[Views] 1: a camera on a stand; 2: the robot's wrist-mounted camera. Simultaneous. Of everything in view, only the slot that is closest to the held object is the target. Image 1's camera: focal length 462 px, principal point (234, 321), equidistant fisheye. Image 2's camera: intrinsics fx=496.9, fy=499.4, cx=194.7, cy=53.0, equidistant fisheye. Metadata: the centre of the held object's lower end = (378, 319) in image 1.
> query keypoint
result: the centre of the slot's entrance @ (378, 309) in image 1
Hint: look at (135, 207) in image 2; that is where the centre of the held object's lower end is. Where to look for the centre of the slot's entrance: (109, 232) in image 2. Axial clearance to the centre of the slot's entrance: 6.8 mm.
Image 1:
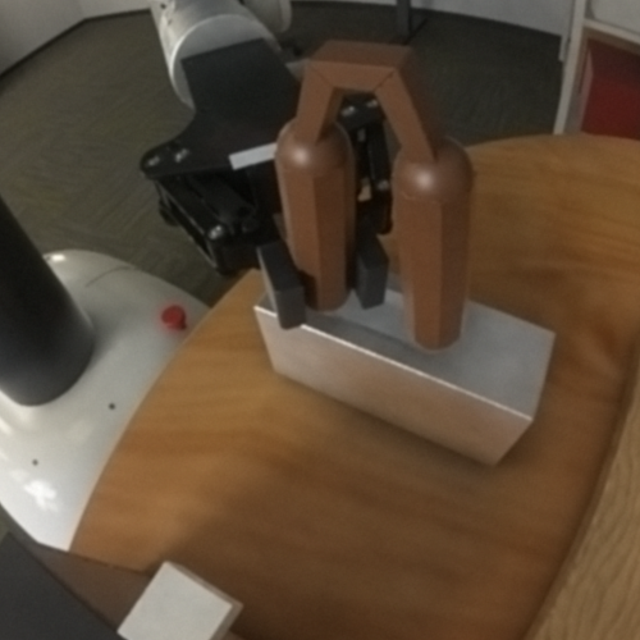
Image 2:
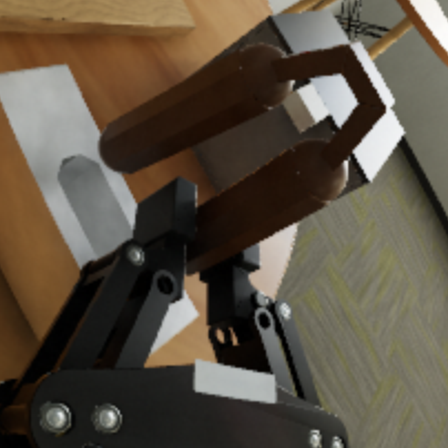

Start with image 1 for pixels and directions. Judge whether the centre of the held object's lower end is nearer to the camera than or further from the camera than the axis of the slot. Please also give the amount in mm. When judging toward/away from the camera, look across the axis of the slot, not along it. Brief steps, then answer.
Image 1: leading end at (378, 319), slot at (378, 309)
Image 2: leading end at (135, 207), slot at (109, 232)
Let g be the gap along the axis, d the offset away from image 1's camera, and s the offset to the right in image 1
s ≈ 0.2 mm
In image 1 it looks -2.8 mm out along the axis: 0.59 g + 0.81 d = -2.8
In image 2 it looks 10.3 mm out along the axis: 0.63 g - 0.72 d - 0.28 s = 10.3
Solving: g = 6.8 mm, d = -8.4 mm
=> 8.4 mm nearer
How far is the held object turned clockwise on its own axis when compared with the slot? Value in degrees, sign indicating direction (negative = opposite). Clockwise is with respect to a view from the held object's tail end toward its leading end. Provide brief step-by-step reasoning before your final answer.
Across its leading end, its midline runs from (313, 297) to (447, 342)
Matched to the slot, that would run from (314, 296) to (446, 344)
So it's rolled about 2° anticlockwise
=> -2
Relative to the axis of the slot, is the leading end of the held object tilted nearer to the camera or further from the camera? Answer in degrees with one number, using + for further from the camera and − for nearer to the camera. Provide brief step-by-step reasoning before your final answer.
Leading end at (378, 319)
50 mm back along its center line: (373, 187)
If it were straight, that would be at (380, 184)
The difference has a component of 3.3 px nearer to the camera
At about 2.93 px/mm, that's 3.3 / 2.93 = 1.1 mm
Its tail end leans asin(1.1 / 50) = 1° that way, so its leading end points further from the camera
=> 1
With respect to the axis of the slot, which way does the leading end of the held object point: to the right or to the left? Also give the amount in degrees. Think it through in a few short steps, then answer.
Leading end at (378, 319)
50 mm back along its center line: (373, 187)
If it were straight, that would be at (380, 184)
The difference has a component of 6.7 px to the left
At about 4.67 px/mm, that's 6.7 / 4.67 = 1.4 mm
Its tail end leans asin(1.4 / 50) = 2° that way, so its leading end points to the right
=> 2° right
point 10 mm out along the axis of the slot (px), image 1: (379, 289)
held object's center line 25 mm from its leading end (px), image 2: (193, 176)
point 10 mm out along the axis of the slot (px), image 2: (129, 222)
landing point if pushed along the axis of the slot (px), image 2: (122, 214)
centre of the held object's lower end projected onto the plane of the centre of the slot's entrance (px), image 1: (377, 331)
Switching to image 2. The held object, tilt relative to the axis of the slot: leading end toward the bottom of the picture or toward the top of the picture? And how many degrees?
1° up
